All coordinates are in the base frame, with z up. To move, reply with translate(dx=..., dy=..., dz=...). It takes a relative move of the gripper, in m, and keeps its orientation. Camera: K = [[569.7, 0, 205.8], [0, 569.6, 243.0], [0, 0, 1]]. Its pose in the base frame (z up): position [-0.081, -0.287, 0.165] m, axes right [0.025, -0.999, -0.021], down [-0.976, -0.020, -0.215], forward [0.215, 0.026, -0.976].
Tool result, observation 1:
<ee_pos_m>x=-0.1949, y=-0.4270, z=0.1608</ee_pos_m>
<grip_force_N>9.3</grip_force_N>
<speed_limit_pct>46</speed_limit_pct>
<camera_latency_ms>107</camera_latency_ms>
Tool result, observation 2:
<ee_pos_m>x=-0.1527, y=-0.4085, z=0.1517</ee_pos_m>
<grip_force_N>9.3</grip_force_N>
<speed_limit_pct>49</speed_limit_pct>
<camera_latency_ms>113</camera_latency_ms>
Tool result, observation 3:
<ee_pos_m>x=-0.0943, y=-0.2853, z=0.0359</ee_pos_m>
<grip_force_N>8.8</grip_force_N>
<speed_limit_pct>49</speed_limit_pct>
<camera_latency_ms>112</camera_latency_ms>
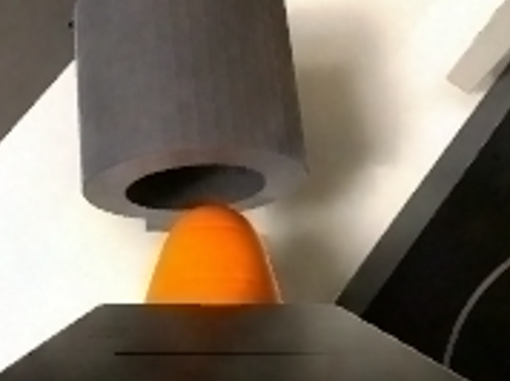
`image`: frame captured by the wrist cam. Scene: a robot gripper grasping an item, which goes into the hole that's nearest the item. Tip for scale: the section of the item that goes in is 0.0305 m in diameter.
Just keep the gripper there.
translate(dx=0.0000, dy=0.0000, dz=0.0000)
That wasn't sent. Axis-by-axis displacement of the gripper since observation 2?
x=0.0584, y=0.1232, z=-0.1158
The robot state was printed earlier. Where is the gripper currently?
x=-0.0943, y=-0.2853, z=0.0359
